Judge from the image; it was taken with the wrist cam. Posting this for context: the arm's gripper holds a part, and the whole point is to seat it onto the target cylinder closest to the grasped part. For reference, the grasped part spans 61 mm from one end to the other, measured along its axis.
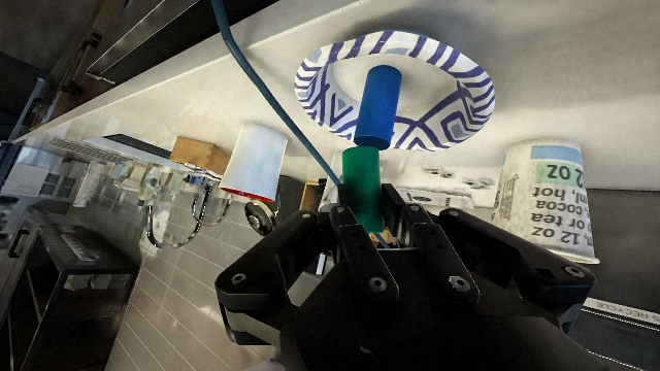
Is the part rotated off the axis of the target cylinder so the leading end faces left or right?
Left

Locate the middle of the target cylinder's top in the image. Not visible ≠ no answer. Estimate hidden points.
(371, 144)

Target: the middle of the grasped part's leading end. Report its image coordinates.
(360, 152)

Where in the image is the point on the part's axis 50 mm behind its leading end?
(363, 218)

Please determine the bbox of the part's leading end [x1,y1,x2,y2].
[341, 145, 378, 158]

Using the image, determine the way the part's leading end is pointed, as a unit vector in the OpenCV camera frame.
[-0.02, -0.98, 0.21]

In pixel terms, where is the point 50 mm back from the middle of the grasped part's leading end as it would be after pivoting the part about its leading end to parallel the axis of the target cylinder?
(346, 216)

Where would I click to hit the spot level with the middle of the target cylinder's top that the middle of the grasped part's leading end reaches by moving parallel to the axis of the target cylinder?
(362, 140)
